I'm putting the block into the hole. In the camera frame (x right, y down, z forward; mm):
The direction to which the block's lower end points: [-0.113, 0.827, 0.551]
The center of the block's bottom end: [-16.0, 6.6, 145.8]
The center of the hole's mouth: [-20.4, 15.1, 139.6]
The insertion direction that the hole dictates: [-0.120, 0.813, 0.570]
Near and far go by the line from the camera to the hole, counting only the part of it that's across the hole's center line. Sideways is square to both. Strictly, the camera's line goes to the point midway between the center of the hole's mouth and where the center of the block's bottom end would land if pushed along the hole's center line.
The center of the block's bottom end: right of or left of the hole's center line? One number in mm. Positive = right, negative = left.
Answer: 4.5

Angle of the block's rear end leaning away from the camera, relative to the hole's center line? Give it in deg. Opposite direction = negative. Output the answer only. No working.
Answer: 1.4

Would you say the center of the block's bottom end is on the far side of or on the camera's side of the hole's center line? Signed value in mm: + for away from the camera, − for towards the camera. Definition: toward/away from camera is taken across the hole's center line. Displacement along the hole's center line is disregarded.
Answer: 9.7
